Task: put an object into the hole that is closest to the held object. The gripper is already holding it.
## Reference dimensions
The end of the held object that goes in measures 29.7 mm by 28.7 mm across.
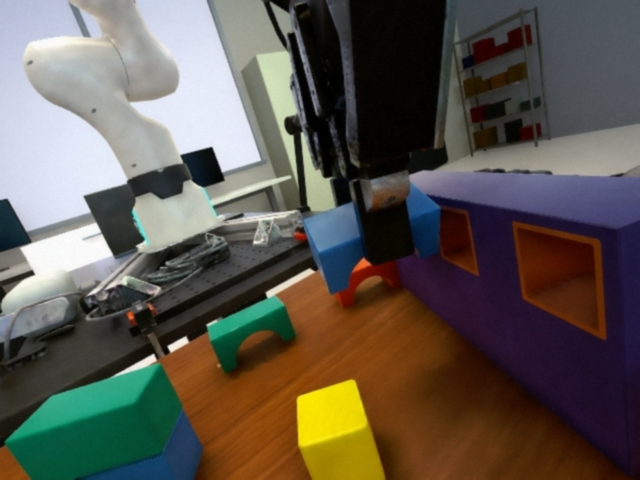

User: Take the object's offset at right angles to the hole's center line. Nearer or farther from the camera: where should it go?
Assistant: farther
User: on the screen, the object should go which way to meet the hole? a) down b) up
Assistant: a
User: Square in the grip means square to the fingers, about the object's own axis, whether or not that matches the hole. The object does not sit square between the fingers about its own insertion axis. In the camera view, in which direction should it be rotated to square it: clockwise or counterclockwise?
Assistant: Counterclockwise
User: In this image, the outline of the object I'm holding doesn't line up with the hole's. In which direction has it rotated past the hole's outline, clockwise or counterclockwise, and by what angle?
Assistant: Clockwise, 25°.
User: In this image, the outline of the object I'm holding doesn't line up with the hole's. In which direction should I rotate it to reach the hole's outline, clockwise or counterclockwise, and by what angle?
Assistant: Counterclockwise, 25°.
